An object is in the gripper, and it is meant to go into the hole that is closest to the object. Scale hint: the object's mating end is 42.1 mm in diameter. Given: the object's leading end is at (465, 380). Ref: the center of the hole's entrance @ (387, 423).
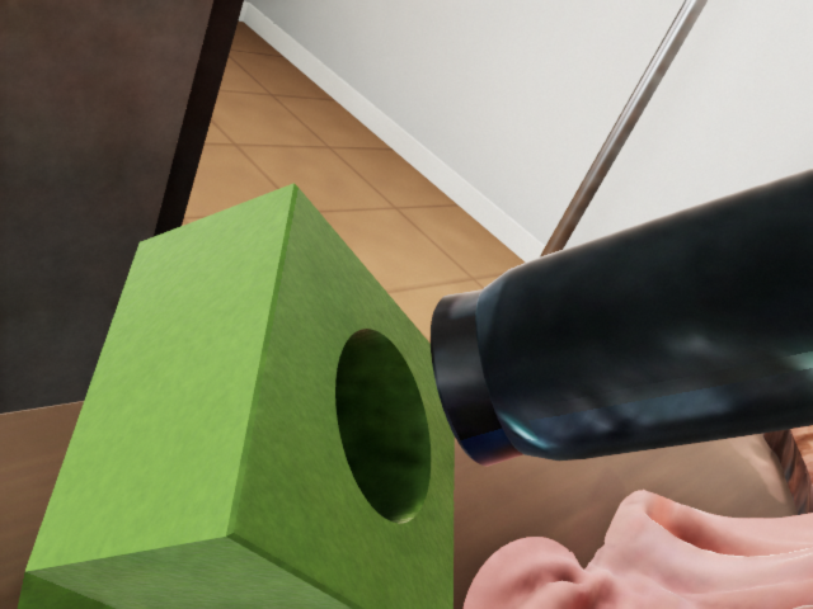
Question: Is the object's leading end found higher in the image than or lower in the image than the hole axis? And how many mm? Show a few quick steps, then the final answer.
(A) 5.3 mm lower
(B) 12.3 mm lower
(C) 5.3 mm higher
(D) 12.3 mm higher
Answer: Leading end at (465, 380), hole at (387, 423)
Gap along the axis ≈ 19.7 mm
Pushed straight in, it lands at (384, 399)
Its miss has a component of 23.8 px toward the top of the picture
Scale that way ≈ 4.52 px/mm
Offset = 23.8 / 4.52 = 5.3 mm
=> C
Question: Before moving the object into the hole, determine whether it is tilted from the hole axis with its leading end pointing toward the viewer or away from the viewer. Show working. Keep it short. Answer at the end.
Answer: If it were straight, the object would be seen about 70° from end-on
It's seen about 71° from end-on
Its tail end leans 71 - 70 = 1° away from the viewer, so its leading end points toward the viewer
=> toward
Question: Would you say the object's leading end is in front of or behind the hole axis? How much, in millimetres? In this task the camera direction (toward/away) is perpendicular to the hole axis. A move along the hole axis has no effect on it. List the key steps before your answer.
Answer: Leading end at (465, 380), hole at (387, 423)
Gap along the axis ≈ 19.7 mm
Pushed straight in, it lands at (384, 399)
Its miss has a component of 2.3 px away from the viewer
Scale that way ≈ 2.0 px/mm
Offset = 2.3 / 2.0 = 1.2 mm
=> behind, 1.2 mm
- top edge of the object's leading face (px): (445, 296)
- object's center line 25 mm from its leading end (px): (579, 353)
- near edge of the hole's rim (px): (340, 435)
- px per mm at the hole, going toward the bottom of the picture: 4.6
